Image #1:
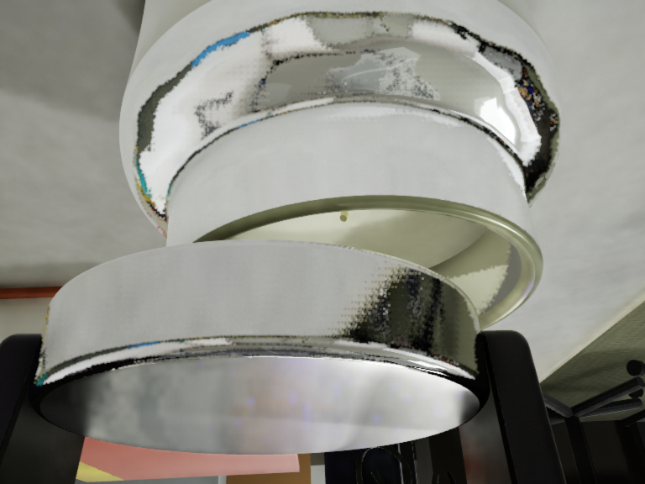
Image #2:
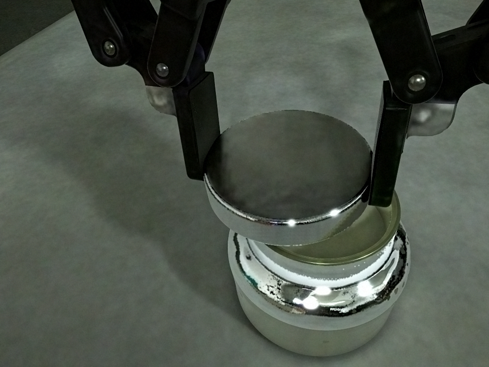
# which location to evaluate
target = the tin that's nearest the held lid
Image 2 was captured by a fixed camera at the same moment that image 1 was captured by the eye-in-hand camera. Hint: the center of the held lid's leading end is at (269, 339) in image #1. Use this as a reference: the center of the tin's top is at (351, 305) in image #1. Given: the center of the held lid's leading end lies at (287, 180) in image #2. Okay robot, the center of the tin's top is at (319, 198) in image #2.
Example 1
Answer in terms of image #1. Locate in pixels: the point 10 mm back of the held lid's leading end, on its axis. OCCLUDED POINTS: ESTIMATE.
(267, 404)
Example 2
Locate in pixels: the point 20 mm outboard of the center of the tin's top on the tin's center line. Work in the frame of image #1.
(361, 430)
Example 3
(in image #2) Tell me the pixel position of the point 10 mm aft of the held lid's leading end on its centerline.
(286, 161)
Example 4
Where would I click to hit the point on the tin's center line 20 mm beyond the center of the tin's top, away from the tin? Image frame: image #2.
(323, 160)
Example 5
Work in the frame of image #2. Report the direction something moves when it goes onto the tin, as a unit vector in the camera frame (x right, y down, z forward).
[0.08, 0.71, 0.70]
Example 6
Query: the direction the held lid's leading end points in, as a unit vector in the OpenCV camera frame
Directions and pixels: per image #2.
[0.10, 0.71, 0.70]
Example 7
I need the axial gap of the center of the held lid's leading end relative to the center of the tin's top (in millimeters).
5.8 mm
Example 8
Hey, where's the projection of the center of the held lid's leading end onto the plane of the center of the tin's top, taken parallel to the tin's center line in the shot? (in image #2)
(287, 190)
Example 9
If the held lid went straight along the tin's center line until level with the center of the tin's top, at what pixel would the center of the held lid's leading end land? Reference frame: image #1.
(269, 305)
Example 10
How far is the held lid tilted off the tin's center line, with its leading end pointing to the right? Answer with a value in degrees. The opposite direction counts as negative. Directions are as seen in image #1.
1
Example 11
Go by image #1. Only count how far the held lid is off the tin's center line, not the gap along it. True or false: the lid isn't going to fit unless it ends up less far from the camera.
False
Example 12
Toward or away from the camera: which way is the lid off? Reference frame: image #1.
Toward the camera
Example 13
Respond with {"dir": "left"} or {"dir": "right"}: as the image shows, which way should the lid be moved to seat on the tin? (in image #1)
{"dir": "right"}
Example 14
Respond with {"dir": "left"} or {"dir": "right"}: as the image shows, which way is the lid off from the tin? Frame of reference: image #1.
{"dir": "left"}
